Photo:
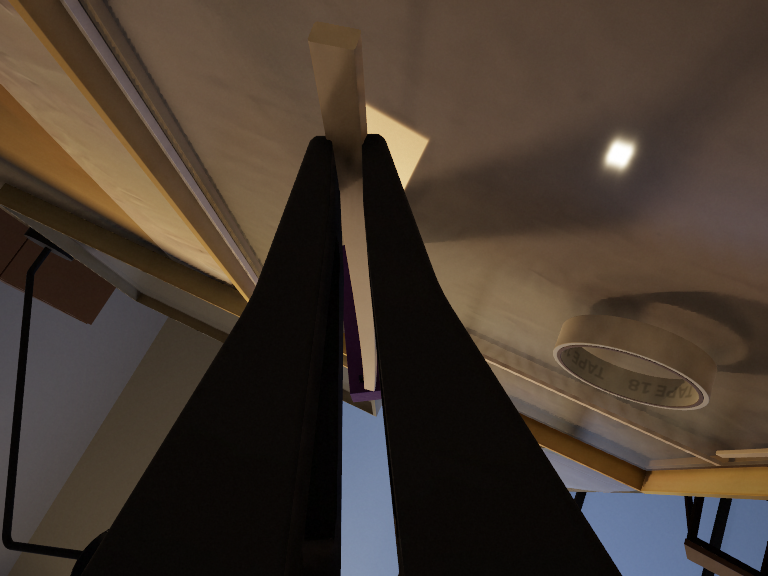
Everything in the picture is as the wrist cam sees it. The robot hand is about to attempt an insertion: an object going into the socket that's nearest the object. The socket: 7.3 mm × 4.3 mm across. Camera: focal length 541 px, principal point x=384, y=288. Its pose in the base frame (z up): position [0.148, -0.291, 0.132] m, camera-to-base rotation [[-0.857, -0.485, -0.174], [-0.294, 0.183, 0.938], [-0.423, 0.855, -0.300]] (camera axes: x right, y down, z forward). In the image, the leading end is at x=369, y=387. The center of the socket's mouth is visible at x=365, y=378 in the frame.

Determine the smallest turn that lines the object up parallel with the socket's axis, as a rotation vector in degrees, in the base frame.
[-1, 0, 0]
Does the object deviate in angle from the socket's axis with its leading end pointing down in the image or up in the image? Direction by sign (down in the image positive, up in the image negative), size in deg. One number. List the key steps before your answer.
Leading end at x=369, y=387
50 mm back along its center line: x=368, y=369
If it were straight, that would be at x=367, y=370
The difference has a component of 1.3 px up in the image
At about 2.15 px/mm, that's 1.3 / 2.15 = 0.6 mm
Its tail end leans asin(0.6 / 50) = 1° that way, so its leading end points down in the image
=> 1
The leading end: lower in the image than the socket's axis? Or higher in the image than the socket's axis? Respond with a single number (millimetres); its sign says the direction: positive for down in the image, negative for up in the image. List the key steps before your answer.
Leading end at x=369, y=387, socket at x=365, y=378
Gap along the axis ≈ 2.8 mm
Pushed straight in, it lands at x=370, y=388
Its miss has a component of 9.9 px down in the image
Scale that way ≈ 1.8 px/mm
Offset = 9.9 / 1.8 = 5.5 mm
=> 5.5
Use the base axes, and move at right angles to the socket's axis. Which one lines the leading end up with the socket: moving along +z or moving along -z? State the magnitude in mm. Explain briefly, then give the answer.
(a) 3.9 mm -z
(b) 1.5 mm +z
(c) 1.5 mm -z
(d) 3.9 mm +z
Move right ≈ -2.7 mm, along [-0.86, -0.29, -0.42]
Move down in the image ≈ -5.5 mm, along [-0.40, -0.14, 0.91]
z: -2.7 × -0.42 + -5.5 × 0.91 = -3.9 mm
=> a
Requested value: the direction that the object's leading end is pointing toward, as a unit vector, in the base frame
[-0.32, 0.95, 0.01]
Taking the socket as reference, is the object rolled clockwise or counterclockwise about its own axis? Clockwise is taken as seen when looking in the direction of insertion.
clockwise
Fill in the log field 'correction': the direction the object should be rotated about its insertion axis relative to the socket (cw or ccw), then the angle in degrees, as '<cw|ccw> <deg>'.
ccw 21
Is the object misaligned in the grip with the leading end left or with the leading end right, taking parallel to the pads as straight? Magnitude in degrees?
left, 1°
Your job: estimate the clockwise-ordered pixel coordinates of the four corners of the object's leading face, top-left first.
x=365, y=383, x=375, y=385, x=374, y=391, x=364, y=388
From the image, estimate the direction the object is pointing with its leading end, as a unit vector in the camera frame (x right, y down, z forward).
[-0.01, 0.34, 0.94]
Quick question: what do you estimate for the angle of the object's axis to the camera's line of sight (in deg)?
10°
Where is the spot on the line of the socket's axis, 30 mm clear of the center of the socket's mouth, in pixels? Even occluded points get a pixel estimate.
x=363, y=367
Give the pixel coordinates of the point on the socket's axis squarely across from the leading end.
x=365, y=377
